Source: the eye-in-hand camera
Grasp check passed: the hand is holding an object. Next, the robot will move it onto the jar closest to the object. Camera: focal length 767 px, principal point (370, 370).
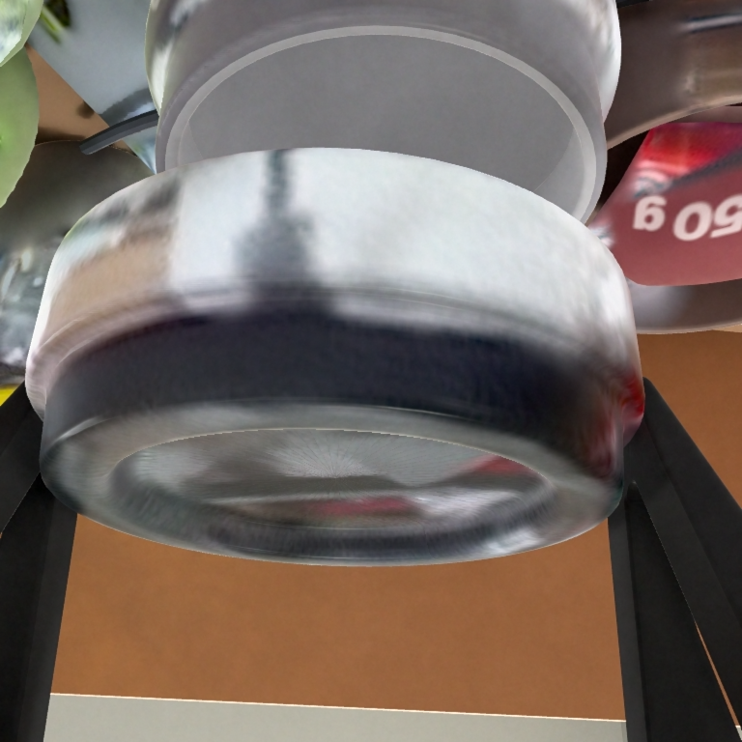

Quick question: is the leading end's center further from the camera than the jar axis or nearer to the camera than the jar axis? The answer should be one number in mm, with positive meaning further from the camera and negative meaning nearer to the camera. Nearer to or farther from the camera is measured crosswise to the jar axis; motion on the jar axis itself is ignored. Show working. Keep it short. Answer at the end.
Leading end at (342, 335), jar at (379, 200)
Gap along the axis ≈ 33.3 mm
Pushed straight on, it lands at (349, 165)
Its miss has a component of 34.0 px nearer to the camera
Scale that way ≈ 3.64 px/mm
Offset = 34.0 / 3.64 = 9.3 mm
Answer: -9.3

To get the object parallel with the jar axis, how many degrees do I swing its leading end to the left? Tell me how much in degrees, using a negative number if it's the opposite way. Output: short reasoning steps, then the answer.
Leading end at (342, 335)
20 mm back along its center line: (336, 458)
If it were straight, that would be at (337, 458)
The difference has a component of 1.1 px to the left
At about 6.98 px/mm, that's 1.1 / 6.98 = 0.2 mm
Its back end leans asin(0.2 / 20) = 1° that way, so its leading end points to the right
Answer: 1

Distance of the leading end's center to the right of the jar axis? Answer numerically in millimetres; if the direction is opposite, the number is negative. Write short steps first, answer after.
Leading end at (342, 335), jar at (379, 200)
Gap along the axis ≈ 33.3 mm
Pushed straight on, it lands at (349, 165)
Its miss has a component of 31.3 px to the left
Scale that way ≈ 5.6 px/mm
Offset = 31.3 / 5.6 = 5.6 mm
Answer: -5.6
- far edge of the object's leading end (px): (344, 433)
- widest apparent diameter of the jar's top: 451 px
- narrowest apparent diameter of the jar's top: 296 px
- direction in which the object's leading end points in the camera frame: [0.03, -0.90, 0.43]
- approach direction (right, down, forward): [0.02, -0.90, 0.43]
